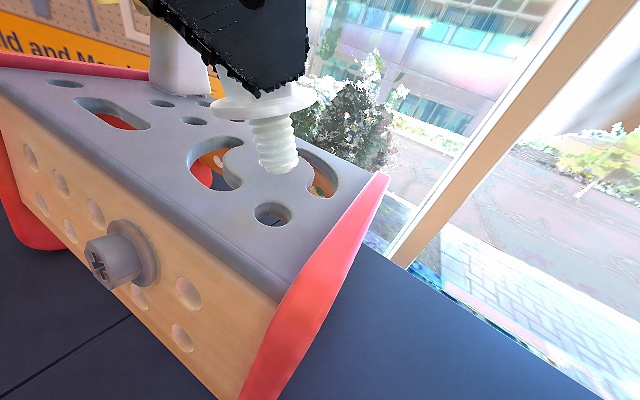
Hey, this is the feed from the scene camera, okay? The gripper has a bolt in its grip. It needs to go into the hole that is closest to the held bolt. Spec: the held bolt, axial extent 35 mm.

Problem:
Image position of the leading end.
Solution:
(282, 166)
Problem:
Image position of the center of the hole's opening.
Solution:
(273, 213)
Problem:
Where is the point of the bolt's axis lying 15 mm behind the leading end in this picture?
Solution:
(273, 129)
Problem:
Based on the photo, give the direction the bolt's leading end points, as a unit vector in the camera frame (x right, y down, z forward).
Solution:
[0.08, 0.79, 0.61]
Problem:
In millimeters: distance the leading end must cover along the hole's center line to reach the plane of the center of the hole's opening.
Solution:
18.1 mm
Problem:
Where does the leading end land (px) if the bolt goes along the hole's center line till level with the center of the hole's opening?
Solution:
(274, 201)
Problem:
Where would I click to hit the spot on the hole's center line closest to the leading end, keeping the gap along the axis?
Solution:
(281, 176)
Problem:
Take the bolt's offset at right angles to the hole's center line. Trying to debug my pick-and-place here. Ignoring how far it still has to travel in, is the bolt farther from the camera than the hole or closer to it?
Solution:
Farther
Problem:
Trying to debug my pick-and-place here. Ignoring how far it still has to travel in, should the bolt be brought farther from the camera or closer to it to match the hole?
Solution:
Closer
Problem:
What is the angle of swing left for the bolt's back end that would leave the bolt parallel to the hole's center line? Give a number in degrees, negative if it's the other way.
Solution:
-22.1
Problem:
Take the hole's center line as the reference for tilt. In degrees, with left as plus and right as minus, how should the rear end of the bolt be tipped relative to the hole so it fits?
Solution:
-22.1°
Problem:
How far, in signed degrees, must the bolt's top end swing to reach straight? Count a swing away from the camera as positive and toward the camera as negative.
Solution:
+3.0°
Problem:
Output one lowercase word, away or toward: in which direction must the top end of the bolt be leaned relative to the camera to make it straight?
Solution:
away
